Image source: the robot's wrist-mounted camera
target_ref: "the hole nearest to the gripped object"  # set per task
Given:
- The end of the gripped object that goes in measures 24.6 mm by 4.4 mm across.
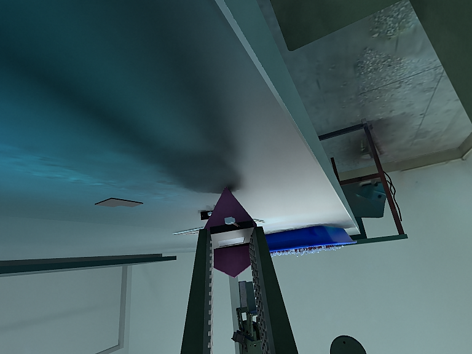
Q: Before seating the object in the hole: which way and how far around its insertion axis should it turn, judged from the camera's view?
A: clockwise 4.7°
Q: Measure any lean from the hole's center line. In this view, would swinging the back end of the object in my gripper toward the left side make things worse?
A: No
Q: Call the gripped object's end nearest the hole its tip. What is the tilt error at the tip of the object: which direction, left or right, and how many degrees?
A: Left, 5.7°
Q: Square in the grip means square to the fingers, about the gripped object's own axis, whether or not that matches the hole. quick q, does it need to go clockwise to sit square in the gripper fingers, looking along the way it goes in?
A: yes
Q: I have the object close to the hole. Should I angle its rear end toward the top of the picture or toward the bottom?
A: Bottom
